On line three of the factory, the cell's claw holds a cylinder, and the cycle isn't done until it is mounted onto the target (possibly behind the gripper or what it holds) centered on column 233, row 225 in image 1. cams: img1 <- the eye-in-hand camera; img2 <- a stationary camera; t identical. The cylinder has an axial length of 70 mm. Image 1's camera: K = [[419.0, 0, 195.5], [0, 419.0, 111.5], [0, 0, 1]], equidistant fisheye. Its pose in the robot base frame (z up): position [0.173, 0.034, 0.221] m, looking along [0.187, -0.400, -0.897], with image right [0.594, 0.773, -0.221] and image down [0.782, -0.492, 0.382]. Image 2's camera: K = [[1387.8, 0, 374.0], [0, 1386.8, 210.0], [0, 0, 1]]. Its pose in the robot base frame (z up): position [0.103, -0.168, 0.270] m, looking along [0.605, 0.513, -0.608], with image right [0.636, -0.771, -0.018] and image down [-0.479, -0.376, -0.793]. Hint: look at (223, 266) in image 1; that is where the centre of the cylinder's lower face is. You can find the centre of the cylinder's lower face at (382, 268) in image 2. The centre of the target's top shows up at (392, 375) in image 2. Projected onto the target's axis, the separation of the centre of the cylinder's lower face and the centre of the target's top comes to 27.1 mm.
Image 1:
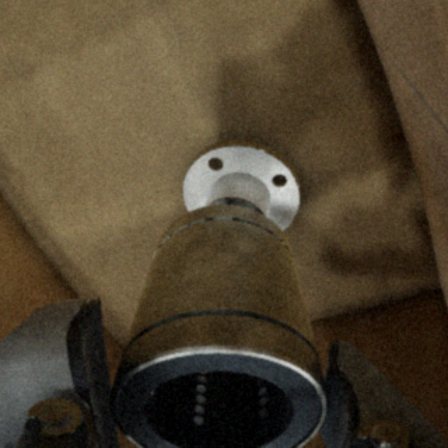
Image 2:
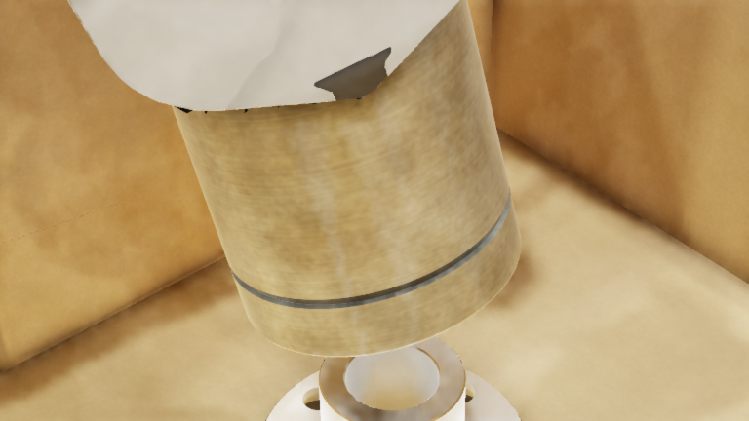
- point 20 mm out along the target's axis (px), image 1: (225, 256)
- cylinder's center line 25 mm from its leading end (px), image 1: (222, 307)
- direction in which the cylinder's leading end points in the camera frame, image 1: [0.07, -0.21, 0.98]
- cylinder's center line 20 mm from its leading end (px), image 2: (354, 175)
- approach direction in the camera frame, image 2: [0.02, 0.79, 0.61]
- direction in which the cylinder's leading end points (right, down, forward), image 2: [0.24, 0.83, 0.51]
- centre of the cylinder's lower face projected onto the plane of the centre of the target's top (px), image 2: (384, 376)
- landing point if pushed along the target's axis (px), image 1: (234, 222)
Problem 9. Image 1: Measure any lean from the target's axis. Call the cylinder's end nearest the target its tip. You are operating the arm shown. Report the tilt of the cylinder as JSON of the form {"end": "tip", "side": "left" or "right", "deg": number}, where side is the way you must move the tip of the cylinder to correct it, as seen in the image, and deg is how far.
{"end": "tip", "side": "right", "deg": 7.0}
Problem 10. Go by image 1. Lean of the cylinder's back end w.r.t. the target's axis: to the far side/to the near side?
near side
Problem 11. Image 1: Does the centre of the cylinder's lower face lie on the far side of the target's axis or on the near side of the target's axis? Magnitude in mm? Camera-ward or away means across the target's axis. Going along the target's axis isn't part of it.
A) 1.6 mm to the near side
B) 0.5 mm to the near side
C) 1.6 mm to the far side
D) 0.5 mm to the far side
A
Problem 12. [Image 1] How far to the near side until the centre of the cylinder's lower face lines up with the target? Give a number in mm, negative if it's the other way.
-1.6
